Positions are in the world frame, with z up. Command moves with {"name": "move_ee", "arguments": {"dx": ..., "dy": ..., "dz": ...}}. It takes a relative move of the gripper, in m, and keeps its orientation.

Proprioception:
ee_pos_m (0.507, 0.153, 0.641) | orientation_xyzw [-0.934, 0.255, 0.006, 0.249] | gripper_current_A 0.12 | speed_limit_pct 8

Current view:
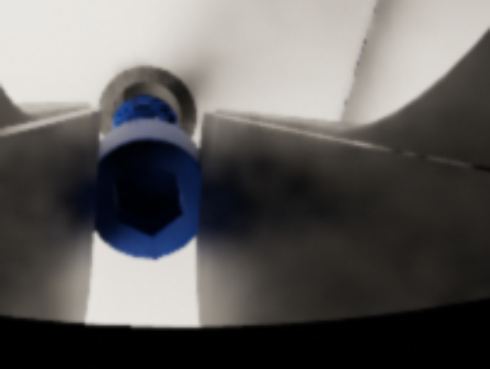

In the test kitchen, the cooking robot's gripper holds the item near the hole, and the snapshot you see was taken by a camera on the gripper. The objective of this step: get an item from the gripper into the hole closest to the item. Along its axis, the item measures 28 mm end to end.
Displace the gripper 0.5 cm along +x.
{"name": "move_ee", "arguments": {"dx": 0.005, "dy": 0.000, "dz": 0.000}}
